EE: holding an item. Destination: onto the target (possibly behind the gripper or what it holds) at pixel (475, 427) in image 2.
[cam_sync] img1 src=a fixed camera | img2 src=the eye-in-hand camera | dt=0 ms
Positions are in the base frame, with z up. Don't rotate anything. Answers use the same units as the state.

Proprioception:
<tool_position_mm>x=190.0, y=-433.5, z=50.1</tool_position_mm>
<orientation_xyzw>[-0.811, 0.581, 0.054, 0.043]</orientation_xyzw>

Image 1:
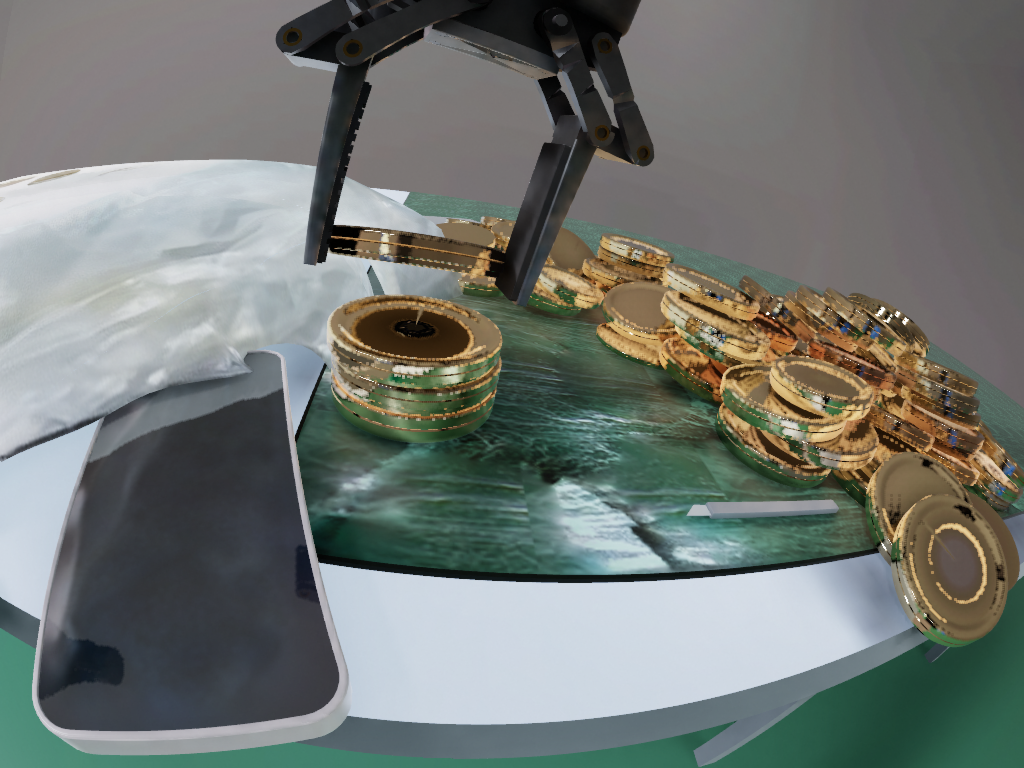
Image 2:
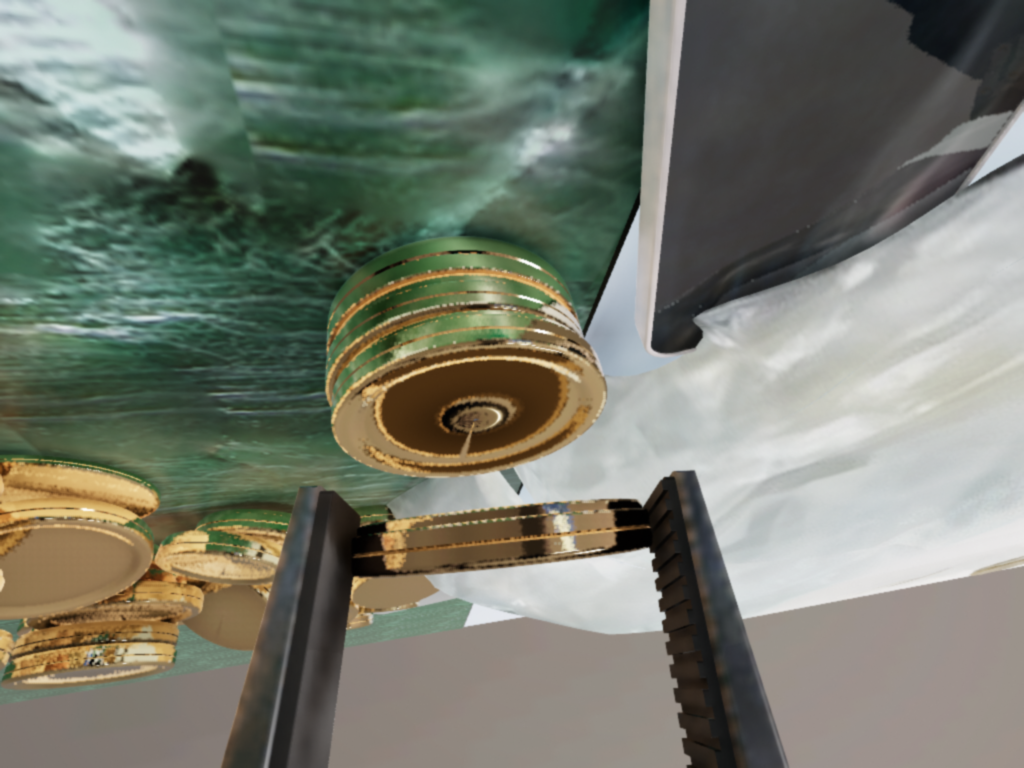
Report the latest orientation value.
[-0.811, 0.581, 0.054, 0.043]
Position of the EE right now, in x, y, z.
x=190.0, y=-433.5, z=50.1
